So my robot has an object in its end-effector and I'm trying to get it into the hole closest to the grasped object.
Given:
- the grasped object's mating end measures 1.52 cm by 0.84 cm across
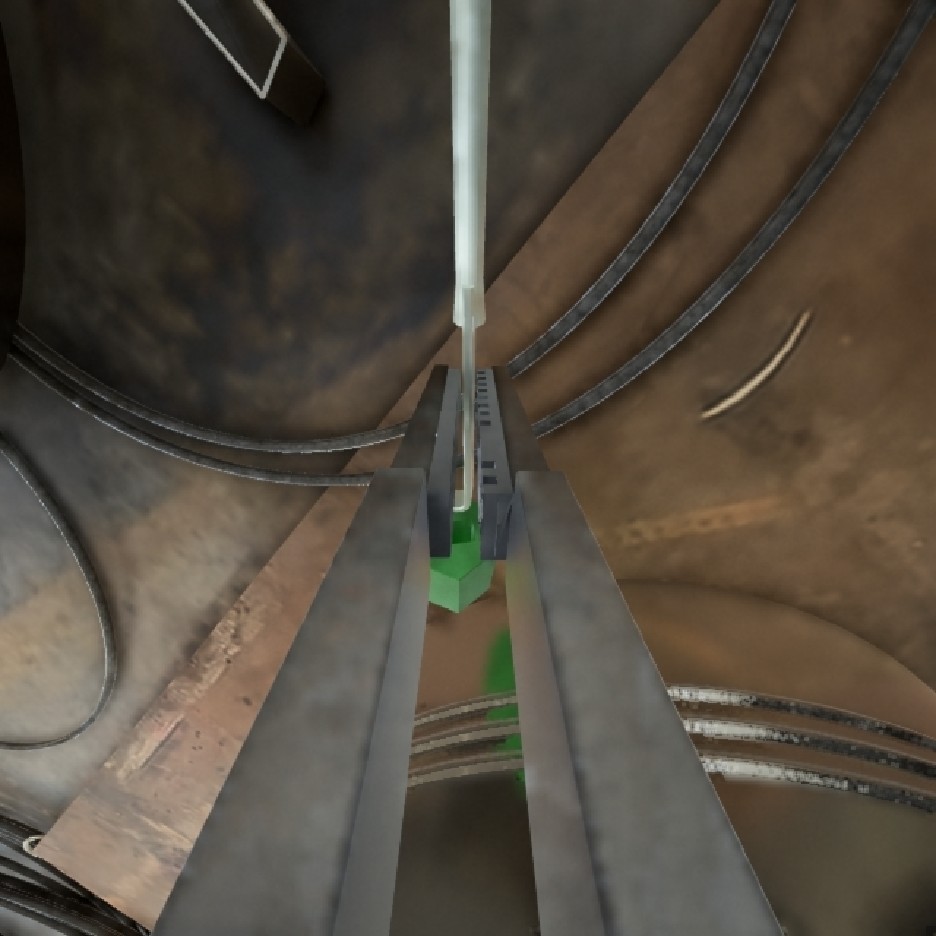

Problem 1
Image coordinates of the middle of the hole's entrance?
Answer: (452,532)
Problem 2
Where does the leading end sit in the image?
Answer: (449,502)
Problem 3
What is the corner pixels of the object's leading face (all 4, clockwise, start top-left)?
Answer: (433,491), (468,494), (466,513), (429,510)
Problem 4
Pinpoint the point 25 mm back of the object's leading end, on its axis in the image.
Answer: (446,448)
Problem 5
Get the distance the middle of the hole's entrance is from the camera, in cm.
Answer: 13.8 cm
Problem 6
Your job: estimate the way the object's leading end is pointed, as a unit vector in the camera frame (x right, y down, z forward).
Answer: [0.00, 0.68, 0.73]
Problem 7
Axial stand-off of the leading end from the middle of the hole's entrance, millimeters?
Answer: 17 mm
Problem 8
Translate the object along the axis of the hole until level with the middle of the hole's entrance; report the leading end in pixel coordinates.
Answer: (450,525)
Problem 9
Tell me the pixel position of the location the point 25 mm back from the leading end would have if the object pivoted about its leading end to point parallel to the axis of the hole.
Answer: (448,458)
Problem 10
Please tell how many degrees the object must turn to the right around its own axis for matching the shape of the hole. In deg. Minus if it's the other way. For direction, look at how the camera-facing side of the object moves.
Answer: +15
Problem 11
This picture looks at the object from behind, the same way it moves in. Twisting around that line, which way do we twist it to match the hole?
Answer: Counterclockwise.
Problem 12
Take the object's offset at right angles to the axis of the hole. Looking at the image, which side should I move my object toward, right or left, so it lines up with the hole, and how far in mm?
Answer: Right, 1 mm
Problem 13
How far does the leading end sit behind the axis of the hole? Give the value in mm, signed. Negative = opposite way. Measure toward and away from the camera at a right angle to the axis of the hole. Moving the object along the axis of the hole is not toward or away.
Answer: +3
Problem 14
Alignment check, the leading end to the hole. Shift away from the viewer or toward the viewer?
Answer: toward
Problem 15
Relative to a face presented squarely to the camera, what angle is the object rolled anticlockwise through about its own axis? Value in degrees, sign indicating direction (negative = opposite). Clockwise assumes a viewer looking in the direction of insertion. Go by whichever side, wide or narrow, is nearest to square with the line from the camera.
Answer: -10
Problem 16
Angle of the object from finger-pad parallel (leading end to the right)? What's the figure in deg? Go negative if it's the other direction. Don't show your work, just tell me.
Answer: +1
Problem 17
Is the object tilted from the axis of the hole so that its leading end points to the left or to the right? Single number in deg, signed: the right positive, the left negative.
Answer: +1
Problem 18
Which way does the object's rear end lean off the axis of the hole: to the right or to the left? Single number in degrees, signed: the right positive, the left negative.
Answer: -1
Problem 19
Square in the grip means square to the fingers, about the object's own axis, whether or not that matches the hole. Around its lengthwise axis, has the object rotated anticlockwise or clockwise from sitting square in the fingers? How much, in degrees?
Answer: clockwise, 5°
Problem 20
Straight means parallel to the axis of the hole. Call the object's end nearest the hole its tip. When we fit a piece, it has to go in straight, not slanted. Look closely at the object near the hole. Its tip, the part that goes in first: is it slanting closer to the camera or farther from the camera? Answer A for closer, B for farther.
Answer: A
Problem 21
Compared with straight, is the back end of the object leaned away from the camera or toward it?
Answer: Away from the camera
